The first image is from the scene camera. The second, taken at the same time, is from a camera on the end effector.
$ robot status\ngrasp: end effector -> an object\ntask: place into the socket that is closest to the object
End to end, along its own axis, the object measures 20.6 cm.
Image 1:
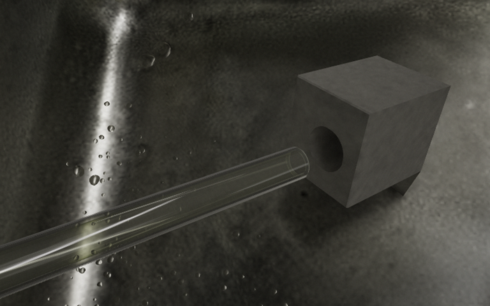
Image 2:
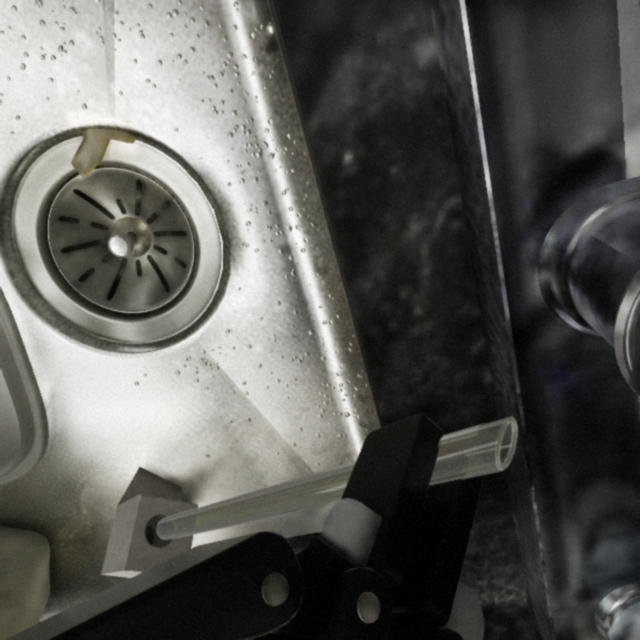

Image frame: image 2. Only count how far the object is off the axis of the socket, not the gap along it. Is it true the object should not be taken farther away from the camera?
No

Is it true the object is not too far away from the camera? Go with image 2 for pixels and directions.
Yes
